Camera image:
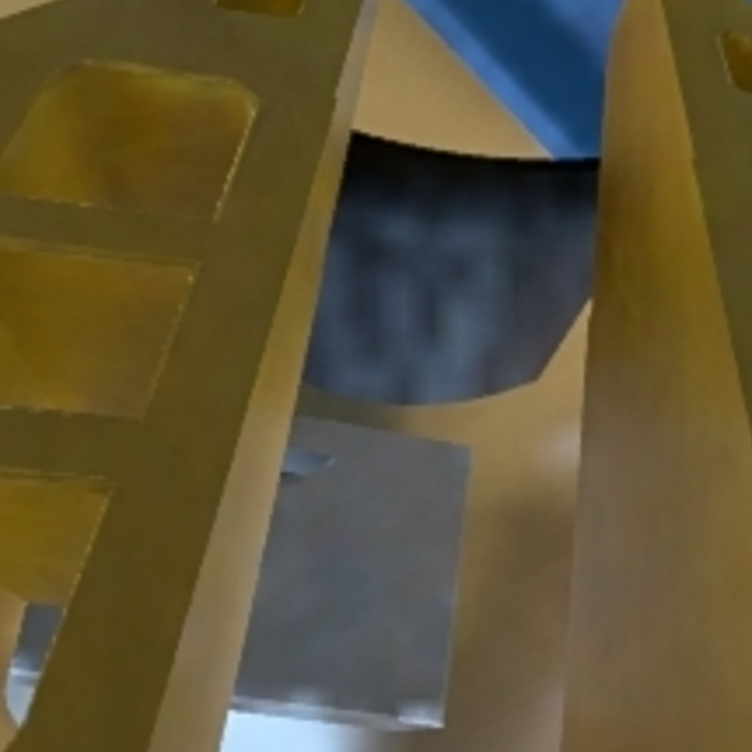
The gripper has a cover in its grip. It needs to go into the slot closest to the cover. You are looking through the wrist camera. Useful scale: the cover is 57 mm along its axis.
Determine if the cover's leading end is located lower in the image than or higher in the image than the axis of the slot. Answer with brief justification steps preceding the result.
Leading end at (381, 375), slot at (233, 459)
Gap along the axis ≈ 102.9 mm
Pushed straight in, it lands at (243, 520)
Its miss has a component of 60.7 px toward the bottom of the picture
Scale that way ≈ 6.01 px/mm
Offset = 60.7 / 6.01 = 10.1 mm
Answer: Lower
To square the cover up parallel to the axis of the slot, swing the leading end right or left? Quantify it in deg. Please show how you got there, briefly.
Leading end at (381, 375)
50 mm back along its center line: (434, 192)
If it were straight, that would be at (527, 220)
The difference has a component of 92.1 px left
At about 11.68 px/mm, that's 92.1 / 11.68 = 7.9 mm
Its back end leans asin(7.9 / 50) = 9° that way, so its leading end points right
Answer: Left, 9°
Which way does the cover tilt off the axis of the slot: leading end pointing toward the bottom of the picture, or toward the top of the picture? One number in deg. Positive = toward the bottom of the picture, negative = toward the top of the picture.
2
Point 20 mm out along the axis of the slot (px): (250, 435)
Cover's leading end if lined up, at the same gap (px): (359, 285)
